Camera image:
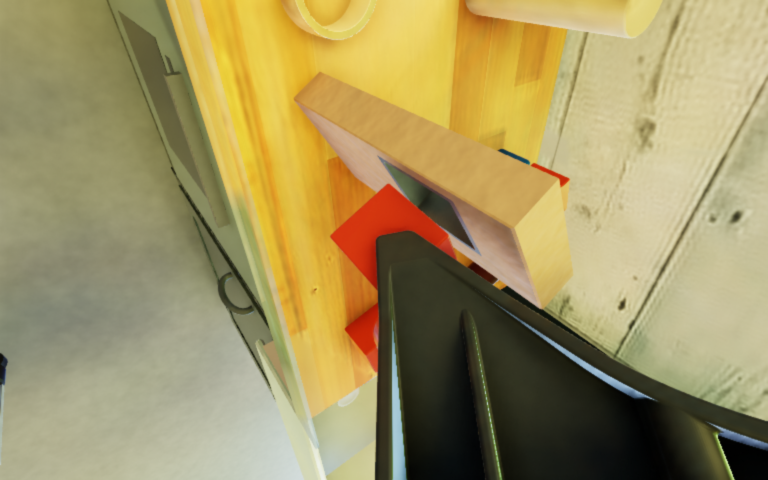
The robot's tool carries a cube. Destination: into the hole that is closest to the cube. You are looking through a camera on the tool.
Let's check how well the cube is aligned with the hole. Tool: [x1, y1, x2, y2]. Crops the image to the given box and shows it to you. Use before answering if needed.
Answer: [340, 60, 580, 300]
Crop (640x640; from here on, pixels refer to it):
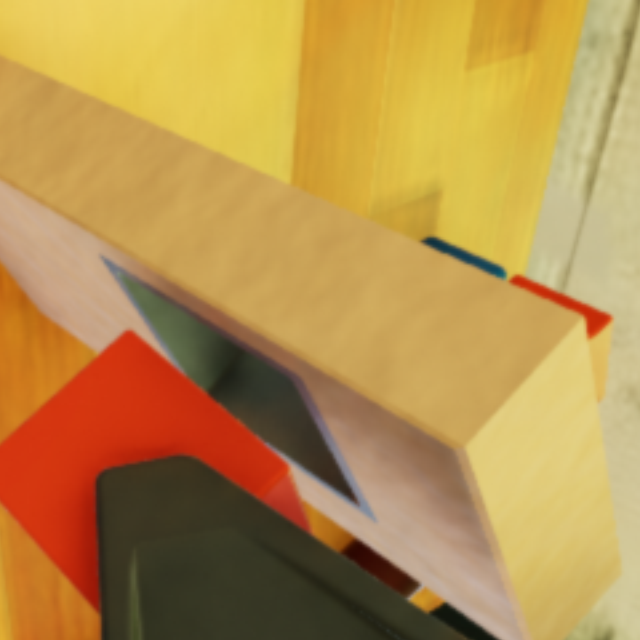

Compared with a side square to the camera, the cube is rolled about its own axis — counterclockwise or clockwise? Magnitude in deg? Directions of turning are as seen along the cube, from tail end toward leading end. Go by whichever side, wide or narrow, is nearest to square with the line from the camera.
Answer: Counterclockwise, 29 degrees

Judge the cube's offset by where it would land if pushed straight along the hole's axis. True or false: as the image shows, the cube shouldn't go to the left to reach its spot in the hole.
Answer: False

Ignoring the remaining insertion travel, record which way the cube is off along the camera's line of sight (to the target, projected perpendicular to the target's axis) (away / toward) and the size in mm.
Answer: Toward, 7.6 mm

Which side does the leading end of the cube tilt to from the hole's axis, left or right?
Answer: Right

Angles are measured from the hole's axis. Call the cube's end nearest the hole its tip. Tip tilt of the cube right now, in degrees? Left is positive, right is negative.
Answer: -5°

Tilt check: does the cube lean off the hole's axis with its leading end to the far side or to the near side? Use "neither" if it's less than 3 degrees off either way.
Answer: neither

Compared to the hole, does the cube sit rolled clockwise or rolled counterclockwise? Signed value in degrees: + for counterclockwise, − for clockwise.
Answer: -8

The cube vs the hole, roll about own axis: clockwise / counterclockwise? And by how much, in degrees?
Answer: Clockwise, 8 degrees

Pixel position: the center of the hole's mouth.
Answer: [239, 389]

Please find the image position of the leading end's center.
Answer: [230, 445]

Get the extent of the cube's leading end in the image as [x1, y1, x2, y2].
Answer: [128, 324, 325, 559]

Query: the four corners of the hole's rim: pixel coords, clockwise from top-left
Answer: [114, 269], [291, 378], [361, 508], [201, 397]

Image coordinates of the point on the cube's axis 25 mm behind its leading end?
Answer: [92, 570]

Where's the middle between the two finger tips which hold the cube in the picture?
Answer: [171, 506]

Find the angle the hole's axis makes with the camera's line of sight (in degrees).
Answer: 78 degrees

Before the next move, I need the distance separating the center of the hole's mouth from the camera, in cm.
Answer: 15.2 cm

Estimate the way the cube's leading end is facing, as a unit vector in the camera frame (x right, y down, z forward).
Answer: [0.74, -0.67, 0.08]

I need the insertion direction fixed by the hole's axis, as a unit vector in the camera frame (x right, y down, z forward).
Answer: [0.68, -0.73, 0.08]

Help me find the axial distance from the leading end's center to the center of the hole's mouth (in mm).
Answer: 8.0 mm

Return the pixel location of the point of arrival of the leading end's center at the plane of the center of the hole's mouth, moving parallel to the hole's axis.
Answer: [270, 402]

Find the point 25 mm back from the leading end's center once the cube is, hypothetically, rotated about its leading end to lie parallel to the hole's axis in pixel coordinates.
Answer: [102, 581]

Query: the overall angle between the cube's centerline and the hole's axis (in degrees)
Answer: 5 degrees
